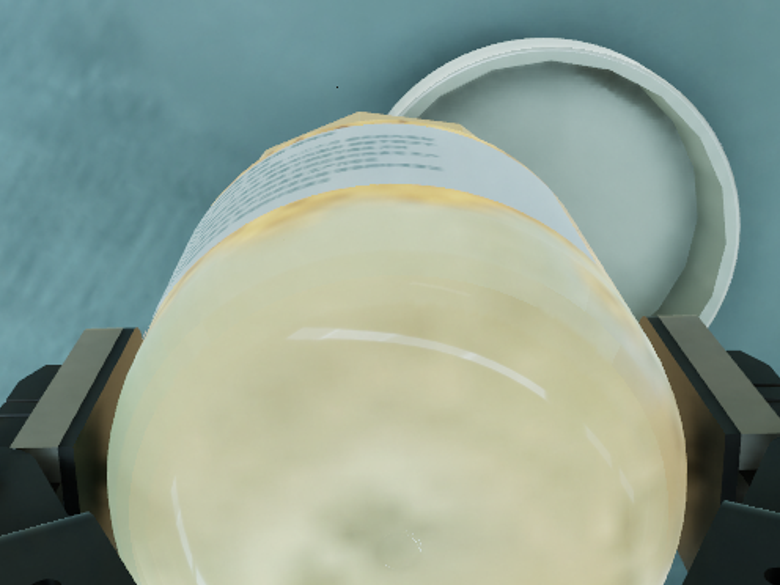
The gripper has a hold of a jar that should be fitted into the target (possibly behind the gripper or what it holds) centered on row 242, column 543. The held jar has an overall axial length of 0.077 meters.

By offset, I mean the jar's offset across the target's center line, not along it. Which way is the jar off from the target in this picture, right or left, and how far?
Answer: Left, 28.9 mm

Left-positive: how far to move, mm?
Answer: -28.9 mm
